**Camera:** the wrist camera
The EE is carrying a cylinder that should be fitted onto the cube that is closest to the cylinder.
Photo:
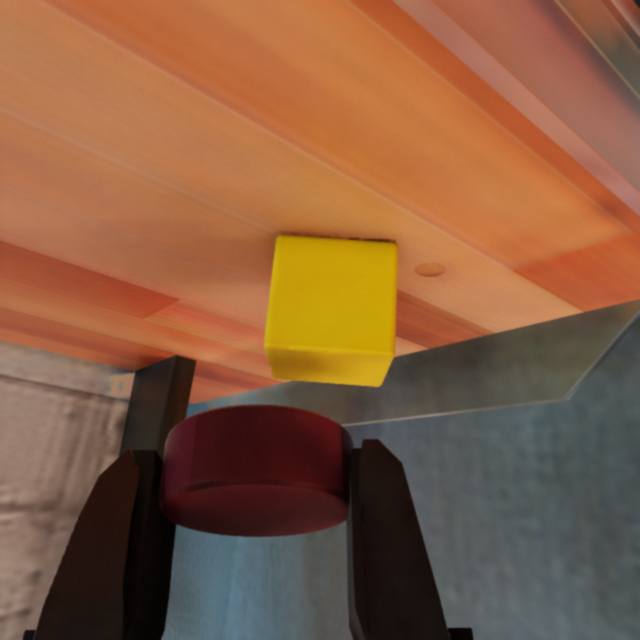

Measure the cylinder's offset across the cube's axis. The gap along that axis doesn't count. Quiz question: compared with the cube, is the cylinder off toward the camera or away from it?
Toward it
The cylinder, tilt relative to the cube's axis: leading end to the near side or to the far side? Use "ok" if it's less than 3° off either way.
Far side
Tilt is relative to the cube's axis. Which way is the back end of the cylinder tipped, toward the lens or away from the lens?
Toward the lens
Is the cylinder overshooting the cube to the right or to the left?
left
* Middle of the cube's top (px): (327, 369)
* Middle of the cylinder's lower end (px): (261, 441)
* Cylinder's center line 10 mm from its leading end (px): (259, 484)
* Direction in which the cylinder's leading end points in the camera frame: [-0.02, -0.83, 0.56]
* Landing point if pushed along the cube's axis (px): (270, 360)
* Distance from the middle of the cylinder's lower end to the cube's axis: 14.6 mm
